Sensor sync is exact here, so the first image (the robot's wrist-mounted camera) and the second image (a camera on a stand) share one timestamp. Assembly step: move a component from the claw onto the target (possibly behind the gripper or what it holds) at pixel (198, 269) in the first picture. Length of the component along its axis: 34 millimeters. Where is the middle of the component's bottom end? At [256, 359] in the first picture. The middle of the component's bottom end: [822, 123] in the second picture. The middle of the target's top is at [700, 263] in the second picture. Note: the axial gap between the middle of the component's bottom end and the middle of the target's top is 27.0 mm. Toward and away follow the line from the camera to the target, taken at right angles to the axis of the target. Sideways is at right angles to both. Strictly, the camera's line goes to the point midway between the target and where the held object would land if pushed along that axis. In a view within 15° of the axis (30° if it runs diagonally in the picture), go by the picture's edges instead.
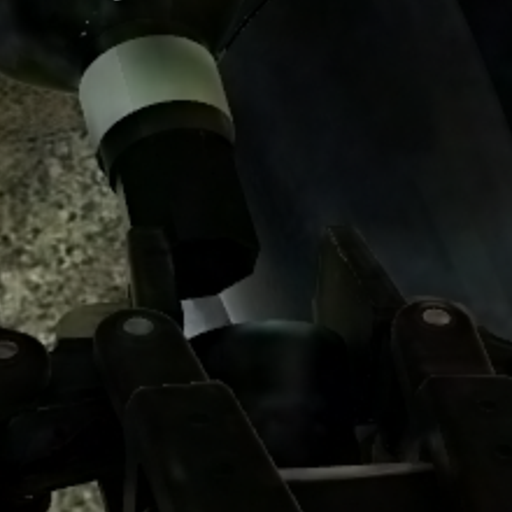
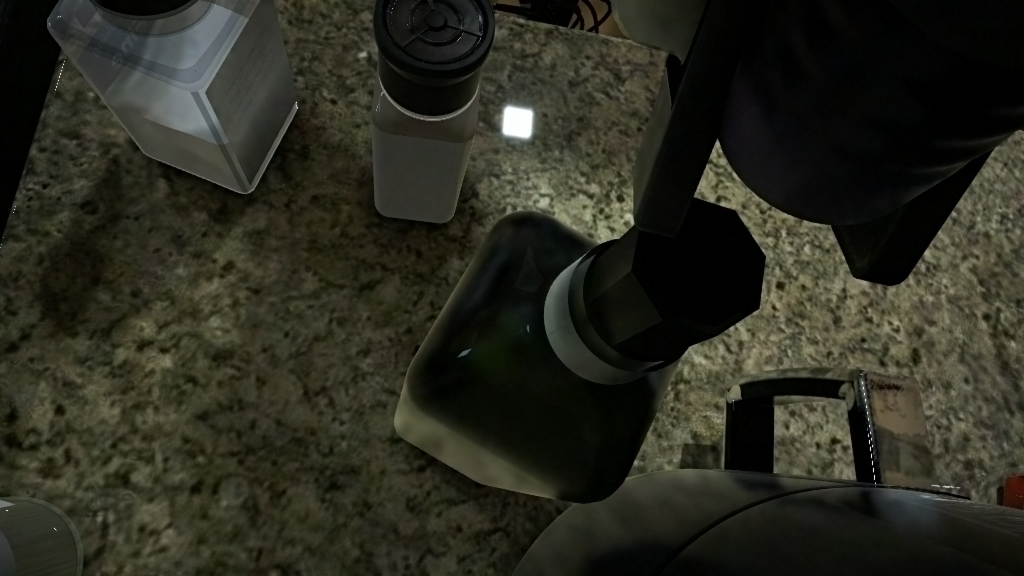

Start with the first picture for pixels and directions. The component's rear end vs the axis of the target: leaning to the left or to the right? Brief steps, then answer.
Leading end at [256, 359]
10 mm back along its center line: [261, 414]
If it were straight, that would be at [270, 412]
The difference has a component of 9.4 px to the left
At about 6.04 px/mm, that's 9.4 / 6.04 = 1.6 mm
Its rear end leans asin(1.6 / 10) = 9° that way, so its leading end points to the right
Answer: left

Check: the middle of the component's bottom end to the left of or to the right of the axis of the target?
right

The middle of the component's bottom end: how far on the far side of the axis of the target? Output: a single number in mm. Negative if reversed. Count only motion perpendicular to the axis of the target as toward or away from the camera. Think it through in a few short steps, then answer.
The first picture: leading end at [256, 359], target at [198, 269]
The second picture: leading end at [822, 123], target at [700, 263]
Let g be the gap along the axis, d the offset away from the first picture's camera, and s the offset to the right in the first picture
s ≈ 6.2 mm
In the first picture it looks 17.4 mm out along the axis: 0.87 g + 0.48 d - 0.01 s = 17.4
In the second picture it looks -7.5 mm across the axis (down is positive): 0.85 d + 0.53 s = -7.5
Solving: g = 27.1 mm, d = -12.7 mm
Answer: -12.7
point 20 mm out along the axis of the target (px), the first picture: [221, 360]
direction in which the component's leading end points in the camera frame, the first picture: [0.01, -0.84, 0.55]
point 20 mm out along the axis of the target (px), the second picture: [764, 222]
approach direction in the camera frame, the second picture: [-0.19, 0.26, 0.95]
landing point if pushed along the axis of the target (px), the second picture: [726, 197]
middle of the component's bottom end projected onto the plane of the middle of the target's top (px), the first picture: [221, 228]
